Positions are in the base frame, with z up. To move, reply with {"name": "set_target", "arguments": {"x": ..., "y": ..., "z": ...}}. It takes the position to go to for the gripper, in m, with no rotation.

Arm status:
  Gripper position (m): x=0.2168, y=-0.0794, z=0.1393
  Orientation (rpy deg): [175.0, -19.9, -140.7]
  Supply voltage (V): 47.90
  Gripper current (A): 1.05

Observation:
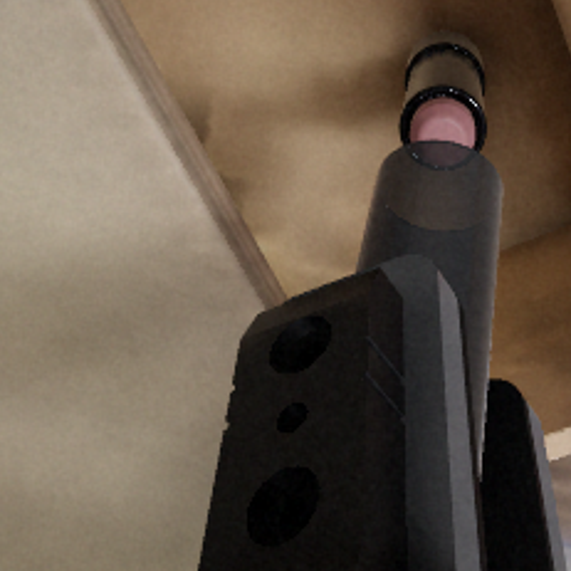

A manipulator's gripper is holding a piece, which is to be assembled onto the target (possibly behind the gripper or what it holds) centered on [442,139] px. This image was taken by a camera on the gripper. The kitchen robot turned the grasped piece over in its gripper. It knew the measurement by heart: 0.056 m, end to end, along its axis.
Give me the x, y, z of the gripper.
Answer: x=0.2168, y=-0.0794, z=0.1393

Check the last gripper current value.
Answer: 1.05 A

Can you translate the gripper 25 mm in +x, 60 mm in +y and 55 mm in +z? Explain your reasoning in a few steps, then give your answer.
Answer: Now at x=0.2168, y=-0.0794, z=0.1393
Move by x=0.0250, y=0.0600, z=0.0550
x: 0.2168 + 0.0250 = 0.2418
y: -0.0794 + 0.0600 = -0.0194
z: 0.1393 + 0.0550 = 0.1943
So: {"name": "set_target", "arguments": {"x": 0.2418, "y": -0.0194, "z": 0.1943}}
